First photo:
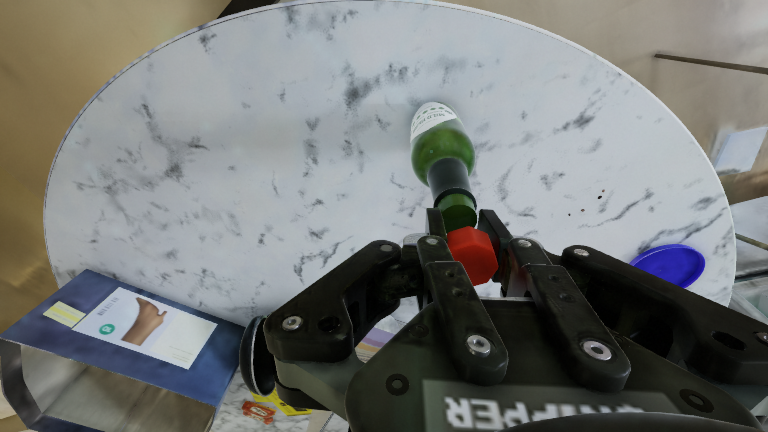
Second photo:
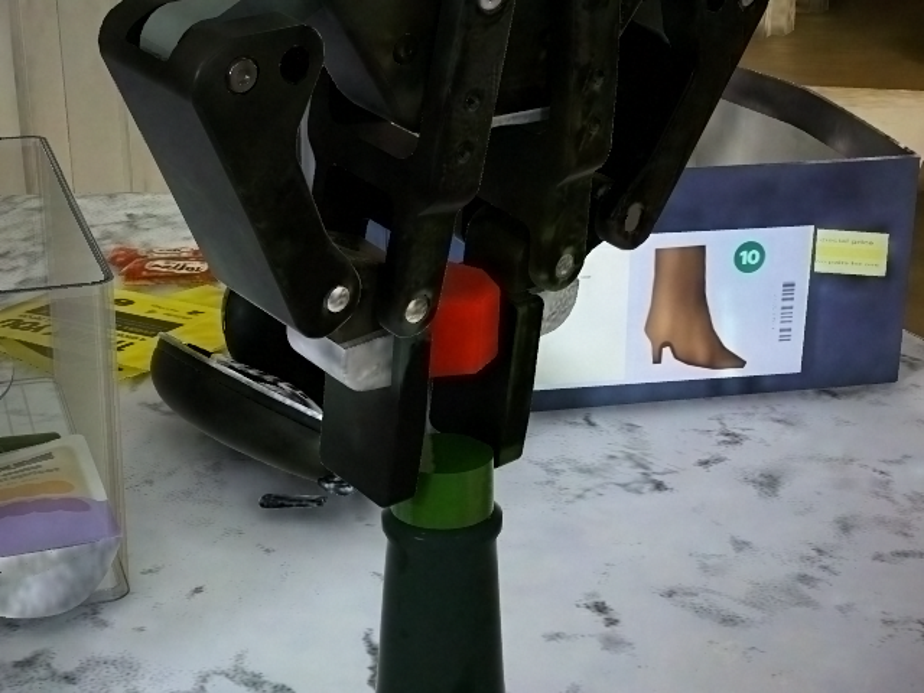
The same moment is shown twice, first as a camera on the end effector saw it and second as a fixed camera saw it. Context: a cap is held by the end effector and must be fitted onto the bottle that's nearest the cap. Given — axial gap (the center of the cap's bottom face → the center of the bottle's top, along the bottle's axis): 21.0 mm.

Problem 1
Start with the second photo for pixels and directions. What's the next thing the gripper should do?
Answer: Tilt the cap's back end 4° to the left and 5° away from the viewer, pivoting on its leading end. Move the cap 2 mm to the right and 1 mm toward the viewer. Then slide it straight on.
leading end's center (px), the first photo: (465, 248)
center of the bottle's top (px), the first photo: (457, 220)
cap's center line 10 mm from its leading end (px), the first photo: (469, 261)
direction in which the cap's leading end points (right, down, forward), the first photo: [0.07, -0.45, 0.89]
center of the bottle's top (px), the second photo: (442, 452)
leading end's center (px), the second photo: (432, 350)
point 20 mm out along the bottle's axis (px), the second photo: (442, 356)
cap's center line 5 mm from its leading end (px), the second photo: (434, 326)
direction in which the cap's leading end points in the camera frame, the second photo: [-0.07, 0.91, 0.41]
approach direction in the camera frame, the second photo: [0.00, 0.94, 0.34]
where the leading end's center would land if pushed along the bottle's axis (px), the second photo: (432, 451)
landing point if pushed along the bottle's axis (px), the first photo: (459, 223)
